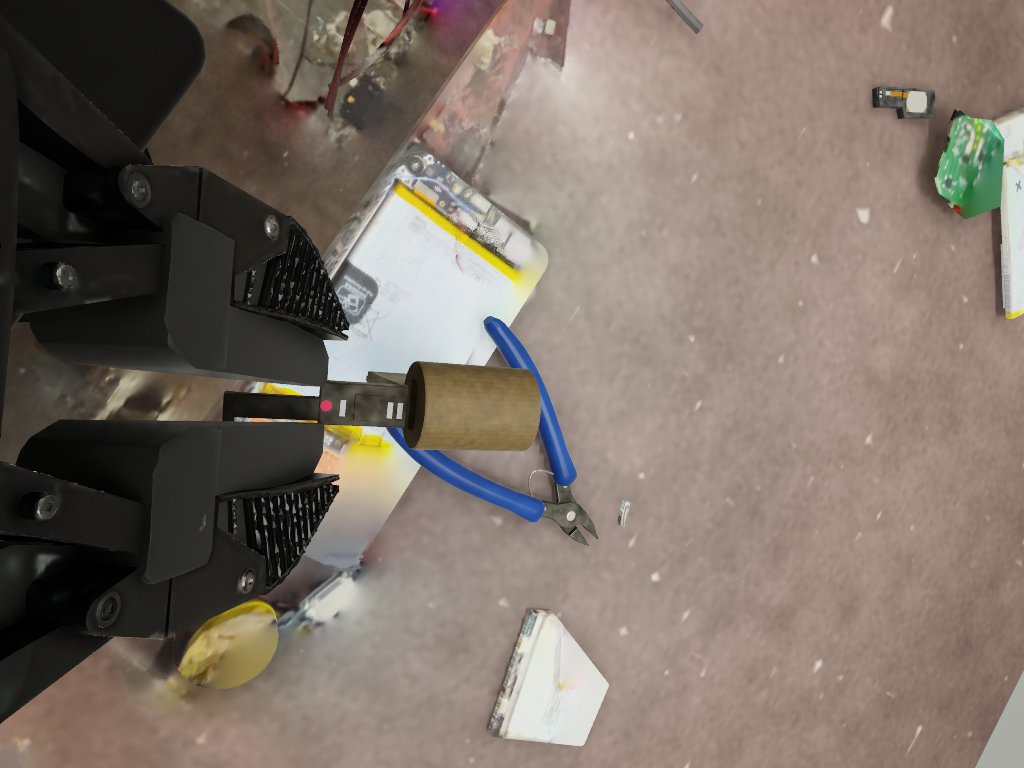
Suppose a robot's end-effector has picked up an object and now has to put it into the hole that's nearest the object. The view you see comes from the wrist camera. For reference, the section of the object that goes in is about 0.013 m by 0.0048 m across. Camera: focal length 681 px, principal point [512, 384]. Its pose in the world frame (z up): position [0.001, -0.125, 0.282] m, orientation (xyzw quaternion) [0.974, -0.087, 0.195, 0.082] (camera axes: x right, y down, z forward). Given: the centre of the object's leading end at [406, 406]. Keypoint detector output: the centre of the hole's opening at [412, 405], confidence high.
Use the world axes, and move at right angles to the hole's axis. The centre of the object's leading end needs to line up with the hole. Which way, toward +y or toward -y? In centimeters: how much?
+y, 0.05 cm
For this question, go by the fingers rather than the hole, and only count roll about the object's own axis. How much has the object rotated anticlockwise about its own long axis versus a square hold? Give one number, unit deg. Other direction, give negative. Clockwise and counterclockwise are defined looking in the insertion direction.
-14
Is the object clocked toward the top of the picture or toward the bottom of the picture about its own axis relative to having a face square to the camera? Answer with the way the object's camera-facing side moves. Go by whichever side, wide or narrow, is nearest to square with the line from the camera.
down
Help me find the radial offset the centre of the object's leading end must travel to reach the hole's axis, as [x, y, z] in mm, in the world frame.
[0.1, 0.5, -0.1]
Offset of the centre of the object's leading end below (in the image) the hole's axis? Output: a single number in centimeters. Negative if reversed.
0.05
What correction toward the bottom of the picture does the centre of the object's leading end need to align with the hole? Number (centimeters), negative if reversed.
-0.05
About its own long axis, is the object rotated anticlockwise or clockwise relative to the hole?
clockwise
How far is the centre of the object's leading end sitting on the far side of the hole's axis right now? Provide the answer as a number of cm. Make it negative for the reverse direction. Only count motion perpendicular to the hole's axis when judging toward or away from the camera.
0.00
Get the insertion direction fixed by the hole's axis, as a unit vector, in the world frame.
[0.97, -0.26, 0.00]
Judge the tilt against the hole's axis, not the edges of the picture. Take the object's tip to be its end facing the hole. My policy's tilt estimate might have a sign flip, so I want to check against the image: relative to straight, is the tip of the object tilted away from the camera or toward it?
The tip is tilted toward the camera.
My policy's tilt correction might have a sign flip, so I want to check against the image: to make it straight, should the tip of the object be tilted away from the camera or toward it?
The tip should be tilted away from the camera.
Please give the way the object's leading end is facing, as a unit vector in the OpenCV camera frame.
[0.94, 0.06, 0.34]
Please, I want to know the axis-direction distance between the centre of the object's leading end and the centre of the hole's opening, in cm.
0.21 cm
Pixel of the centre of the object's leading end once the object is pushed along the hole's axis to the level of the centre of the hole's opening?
[412, 406]
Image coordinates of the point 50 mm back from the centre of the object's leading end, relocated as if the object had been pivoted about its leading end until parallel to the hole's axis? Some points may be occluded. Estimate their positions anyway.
[231, 398]
